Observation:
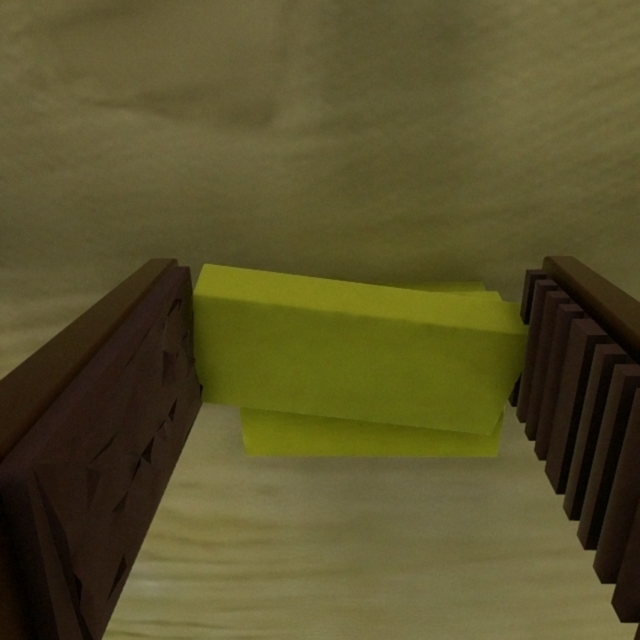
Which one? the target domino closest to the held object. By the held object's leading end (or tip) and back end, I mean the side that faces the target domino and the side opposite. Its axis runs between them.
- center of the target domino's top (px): (370, 413)
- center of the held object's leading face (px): (355, 337)
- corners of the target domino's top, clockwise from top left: (231, 364), (514, 363), (498, 458), (244, 457)
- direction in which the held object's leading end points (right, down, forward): [0.03, -0.62, 0.78]
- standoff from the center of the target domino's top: 3.6 mm
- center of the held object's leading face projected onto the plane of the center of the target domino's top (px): (354, 325)
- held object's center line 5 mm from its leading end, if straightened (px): (355, 355)

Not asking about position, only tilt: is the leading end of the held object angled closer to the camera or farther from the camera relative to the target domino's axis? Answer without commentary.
closer

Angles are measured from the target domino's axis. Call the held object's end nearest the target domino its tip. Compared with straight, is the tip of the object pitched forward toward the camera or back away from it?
The tip is pitched forward toward the camera.

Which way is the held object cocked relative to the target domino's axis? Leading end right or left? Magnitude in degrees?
0 deg

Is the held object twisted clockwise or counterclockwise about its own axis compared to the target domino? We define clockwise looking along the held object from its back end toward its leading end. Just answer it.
clockwise

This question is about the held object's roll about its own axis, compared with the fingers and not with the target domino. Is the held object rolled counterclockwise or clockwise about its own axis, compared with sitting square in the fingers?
clockwise

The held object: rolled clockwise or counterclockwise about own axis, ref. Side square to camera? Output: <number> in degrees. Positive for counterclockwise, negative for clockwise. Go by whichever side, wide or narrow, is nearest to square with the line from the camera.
-11

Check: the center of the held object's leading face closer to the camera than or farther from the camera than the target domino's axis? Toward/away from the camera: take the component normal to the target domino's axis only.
closer
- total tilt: 9 deg
